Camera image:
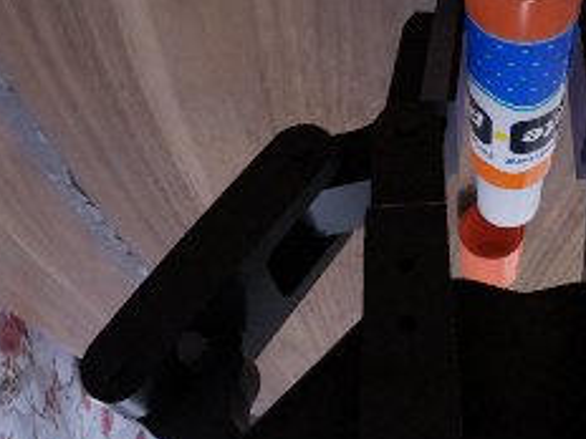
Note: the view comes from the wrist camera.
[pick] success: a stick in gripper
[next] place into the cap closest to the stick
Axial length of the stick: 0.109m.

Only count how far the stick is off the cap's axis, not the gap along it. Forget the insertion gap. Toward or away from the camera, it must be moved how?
Away from the camera

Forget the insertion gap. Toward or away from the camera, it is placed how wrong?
Too much toward the camera

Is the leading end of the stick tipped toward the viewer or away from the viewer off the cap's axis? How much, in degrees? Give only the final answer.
away, 3.2 deg

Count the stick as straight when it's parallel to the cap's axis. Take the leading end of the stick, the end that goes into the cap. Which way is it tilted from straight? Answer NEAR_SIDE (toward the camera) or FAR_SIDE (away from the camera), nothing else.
FAR_SIDE

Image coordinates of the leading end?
[508, 199]

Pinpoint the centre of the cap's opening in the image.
[491, 229]

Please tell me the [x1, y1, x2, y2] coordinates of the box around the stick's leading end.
[477, 171, 539, 227]

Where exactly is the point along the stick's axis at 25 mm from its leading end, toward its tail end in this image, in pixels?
[511, 163]

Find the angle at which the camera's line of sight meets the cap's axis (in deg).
25.4 deg

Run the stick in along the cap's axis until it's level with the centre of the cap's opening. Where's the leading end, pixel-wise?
[505, 236]

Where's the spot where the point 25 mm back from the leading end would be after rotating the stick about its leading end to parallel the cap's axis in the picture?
[511, 159]
